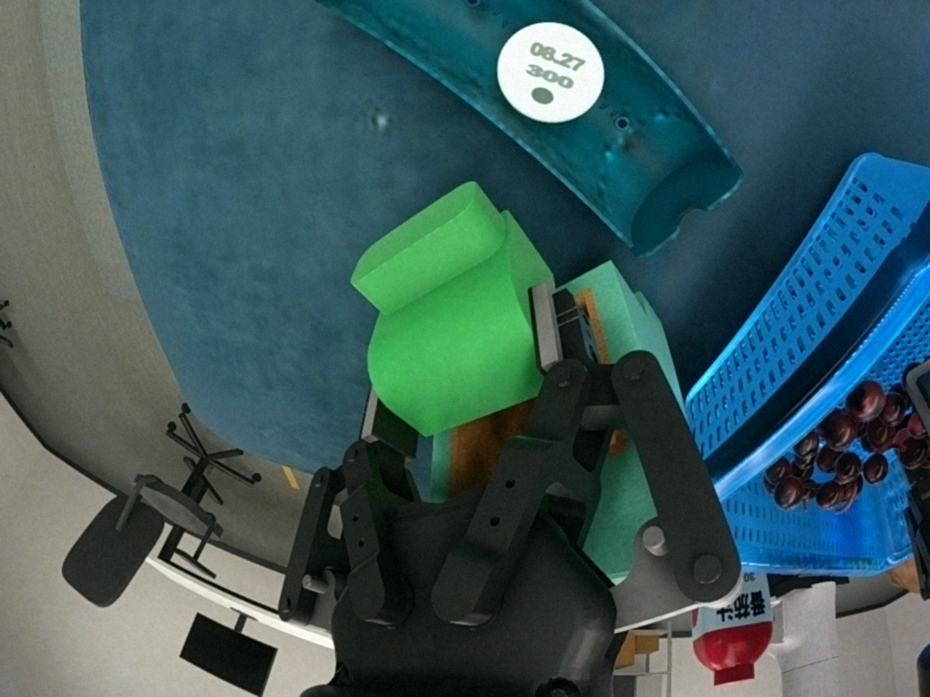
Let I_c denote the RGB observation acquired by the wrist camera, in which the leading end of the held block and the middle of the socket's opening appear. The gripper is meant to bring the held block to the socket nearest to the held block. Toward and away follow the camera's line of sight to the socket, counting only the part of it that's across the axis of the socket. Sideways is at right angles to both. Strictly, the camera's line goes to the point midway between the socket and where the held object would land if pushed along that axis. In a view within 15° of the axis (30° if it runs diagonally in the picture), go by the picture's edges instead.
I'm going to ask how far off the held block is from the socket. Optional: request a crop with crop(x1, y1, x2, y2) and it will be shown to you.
crop(290, 230, 700, 640)
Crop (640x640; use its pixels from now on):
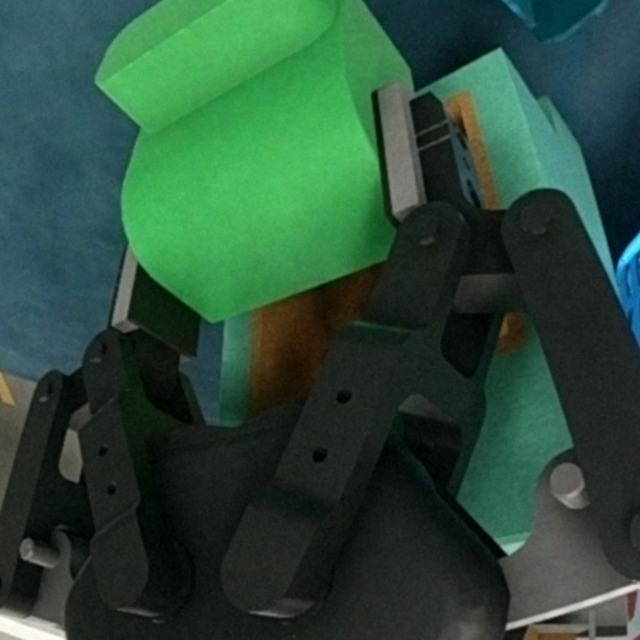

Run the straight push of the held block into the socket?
No. Tilt the held block's tail end 6° toward the bottom of the picture, pivoting on its leading end. Move the held block 5.5 mm toward the bottom of the picture and 16.8 mm to the near side. Then slide it straight in.

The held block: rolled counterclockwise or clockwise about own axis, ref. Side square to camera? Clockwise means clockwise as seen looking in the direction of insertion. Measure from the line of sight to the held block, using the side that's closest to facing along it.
Clockwise
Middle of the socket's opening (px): (363, 255)
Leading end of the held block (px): (316, 189)
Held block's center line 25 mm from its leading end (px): (259, 128)
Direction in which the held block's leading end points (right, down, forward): [0.58, 0.60, 0.55]
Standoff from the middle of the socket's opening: 12.2 mm
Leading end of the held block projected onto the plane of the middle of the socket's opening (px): (343, 211)
